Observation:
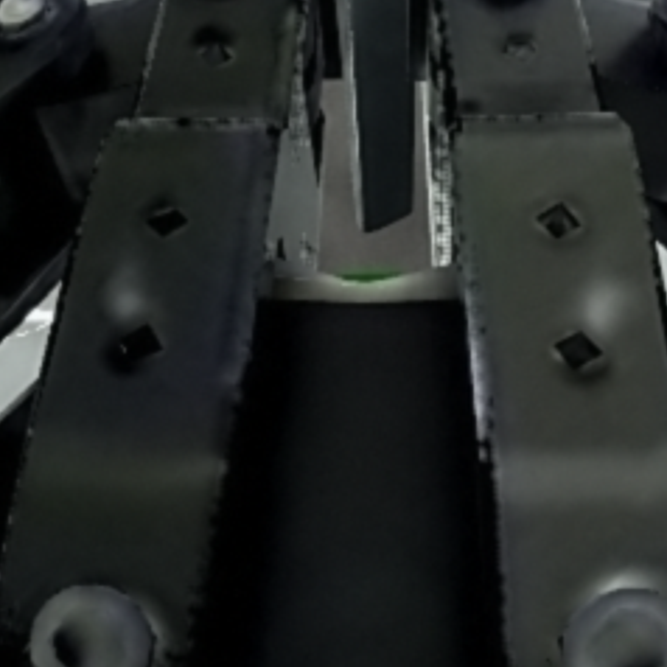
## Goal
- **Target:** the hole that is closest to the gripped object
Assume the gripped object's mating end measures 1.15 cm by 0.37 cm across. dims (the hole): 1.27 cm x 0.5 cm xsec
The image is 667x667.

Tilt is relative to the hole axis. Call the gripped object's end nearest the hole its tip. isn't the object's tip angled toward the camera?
yes
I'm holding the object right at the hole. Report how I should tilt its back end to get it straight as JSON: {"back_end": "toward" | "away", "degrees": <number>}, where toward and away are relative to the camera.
{"back_end": "toward", "degrees": 5}
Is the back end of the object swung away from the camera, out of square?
Yes
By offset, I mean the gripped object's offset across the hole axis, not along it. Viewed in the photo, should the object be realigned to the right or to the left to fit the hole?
Left
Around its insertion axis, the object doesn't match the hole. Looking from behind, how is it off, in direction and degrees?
Counter-clockwise by 26°
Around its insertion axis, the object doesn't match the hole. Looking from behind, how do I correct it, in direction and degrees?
Clockwise by 26°
